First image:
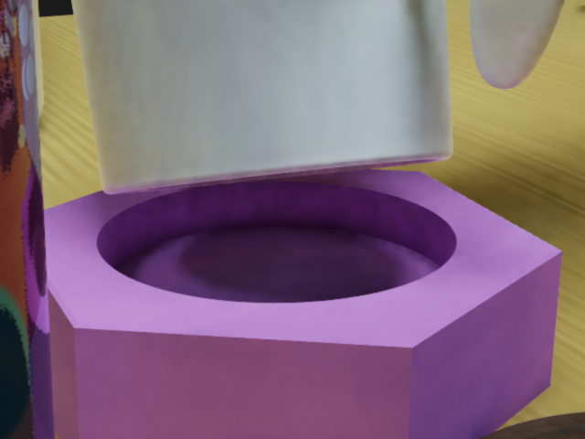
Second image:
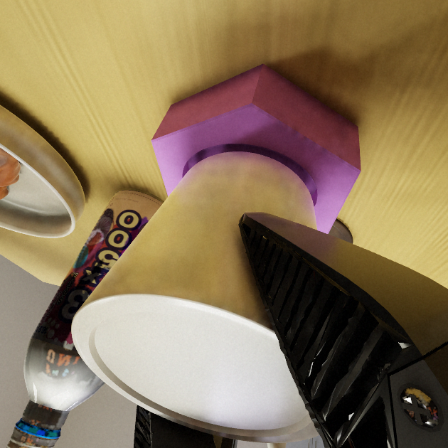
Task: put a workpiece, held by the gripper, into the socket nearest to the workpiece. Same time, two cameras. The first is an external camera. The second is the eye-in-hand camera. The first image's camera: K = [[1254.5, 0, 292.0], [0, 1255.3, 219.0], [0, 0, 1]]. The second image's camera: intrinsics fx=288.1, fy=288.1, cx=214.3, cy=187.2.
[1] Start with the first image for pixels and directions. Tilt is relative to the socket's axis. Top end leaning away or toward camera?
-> away
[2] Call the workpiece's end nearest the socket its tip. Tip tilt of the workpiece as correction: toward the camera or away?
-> As correction, the tip should be tilted 18° away from the camera.
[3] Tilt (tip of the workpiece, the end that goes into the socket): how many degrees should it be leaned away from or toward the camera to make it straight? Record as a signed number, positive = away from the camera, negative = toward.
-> 18°
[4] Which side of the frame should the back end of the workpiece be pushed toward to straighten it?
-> Right
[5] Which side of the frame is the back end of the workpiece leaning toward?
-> Left
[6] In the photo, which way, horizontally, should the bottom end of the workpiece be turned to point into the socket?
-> Left
